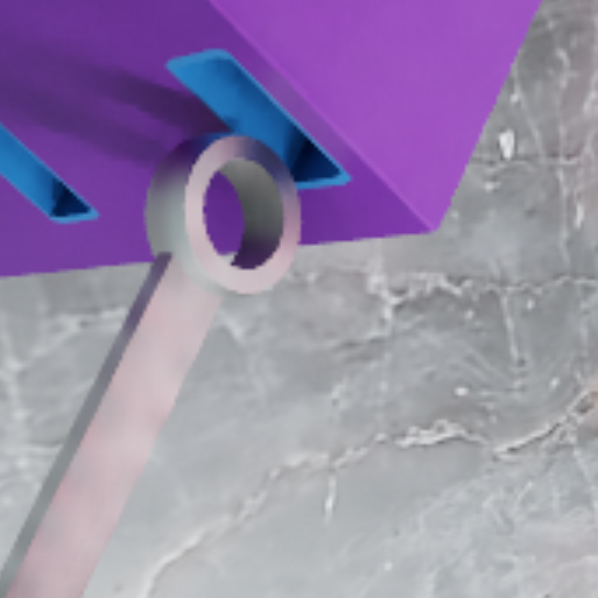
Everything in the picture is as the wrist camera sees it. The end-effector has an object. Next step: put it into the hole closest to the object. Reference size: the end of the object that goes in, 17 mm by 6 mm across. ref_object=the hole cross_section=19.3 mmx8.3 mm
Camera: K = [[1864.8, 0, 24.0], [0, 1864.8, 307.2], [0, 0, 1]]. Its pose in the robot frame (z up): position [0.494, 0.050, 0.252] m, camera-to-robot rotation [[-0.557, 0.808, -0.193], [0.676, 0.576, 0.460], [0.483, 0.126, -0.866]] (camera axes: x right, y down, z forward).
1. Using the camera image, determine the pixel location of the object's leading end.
(255, 150)
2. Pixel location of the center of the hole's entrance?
(259, 122)
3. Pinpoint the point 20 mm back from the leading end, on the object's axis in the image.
(179, 310)
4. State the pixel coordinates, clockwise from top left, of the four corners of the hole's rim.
(171, 68), (227, 55), (345, 176), (288, 184)
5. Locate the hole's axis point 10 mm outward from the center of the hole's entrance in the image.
(219, 200)
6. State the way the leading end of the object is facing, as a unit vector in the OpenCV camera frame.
[0.43, -0.83, 0.37]
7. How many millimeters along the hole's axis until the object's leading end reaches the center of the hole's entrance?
0.7 mm
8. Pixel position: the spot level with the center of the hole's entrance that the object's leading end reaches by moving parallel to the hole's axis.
(258, 145)
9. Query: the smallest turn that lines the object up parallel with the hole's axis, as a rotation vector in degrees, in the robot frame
[0, 0, -1]
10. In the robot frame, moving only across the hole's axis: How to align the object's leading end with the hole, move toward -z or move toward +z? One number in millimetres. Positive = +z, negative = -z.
2.9
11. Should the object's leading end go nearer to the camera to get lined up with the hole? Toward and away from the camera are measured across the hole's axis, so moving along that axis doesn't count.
yes
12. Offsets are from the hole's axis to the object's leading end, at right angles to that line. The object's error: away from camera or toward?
Away from the camera.
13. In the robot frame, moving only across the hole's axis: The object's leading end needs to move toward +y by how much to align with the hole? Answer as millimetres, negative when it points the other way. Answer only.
-3.2
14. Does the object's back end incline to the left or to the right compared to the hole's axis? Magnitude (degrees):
1° right
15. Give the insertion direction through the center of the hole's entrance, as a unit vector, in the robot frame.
[-0.98, 0.00, -0.21]
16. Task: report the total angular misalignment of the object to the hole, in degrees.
1
